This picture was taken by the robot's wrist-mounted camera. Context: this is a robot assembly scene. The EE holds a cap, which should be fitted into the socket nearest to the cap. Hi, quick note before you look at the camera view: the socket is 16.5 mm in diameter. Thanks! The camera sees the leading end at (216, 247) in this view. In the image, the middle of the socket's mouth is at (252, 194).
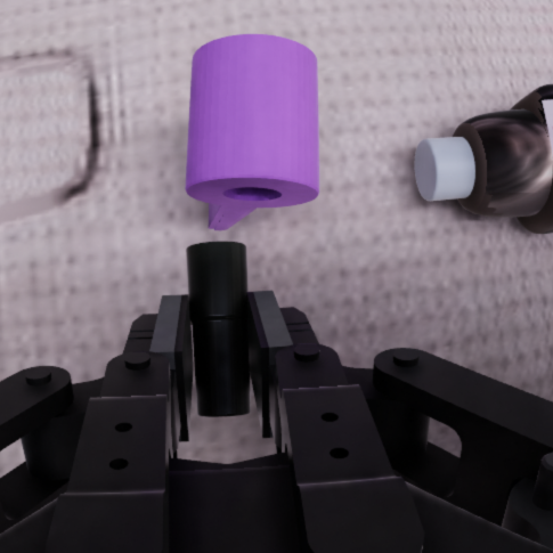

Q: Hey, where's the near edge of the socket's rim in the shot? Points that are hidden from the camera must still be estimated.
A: (253, 187)
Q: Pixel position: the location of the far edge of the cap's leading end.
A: (216, 252)
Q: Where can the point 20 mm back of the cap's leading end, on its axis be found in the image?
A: (219, 322)
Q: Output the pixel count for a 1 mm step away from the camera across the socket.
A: 0.8
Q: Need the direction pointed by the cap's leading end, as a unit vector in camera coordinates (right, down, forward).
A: [-0.05, -0.96, 0.28]
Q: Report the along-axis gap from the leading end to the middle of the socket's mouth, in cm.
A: 1.62
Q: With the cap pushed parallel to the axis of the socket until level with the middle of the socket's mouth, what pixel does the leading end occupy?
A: (218, 187)
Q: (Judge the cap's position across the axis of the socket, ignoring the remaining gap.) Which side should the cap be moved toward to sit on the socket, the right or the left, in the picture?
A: right
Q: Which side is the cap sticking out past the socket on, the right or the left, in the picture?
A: left
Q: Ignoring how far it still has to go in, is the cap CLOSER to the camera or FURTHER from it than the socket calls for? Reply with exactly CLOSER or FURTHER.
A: CLOSER
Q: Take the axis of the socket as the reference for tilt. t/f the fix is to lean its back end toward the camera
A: false
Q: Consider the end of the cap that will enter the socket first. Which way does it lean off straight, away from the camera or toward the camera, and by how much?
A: Away from the camera, 3.1°
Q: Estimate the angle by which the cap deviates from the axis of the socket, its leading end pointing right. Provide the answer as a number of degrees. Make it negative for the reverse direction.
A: -4.9
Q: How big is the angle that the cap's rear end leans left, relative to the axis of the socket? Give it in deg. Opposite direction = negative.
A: -4.9
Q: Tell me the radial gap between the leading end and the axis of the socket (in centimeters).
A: 1.18
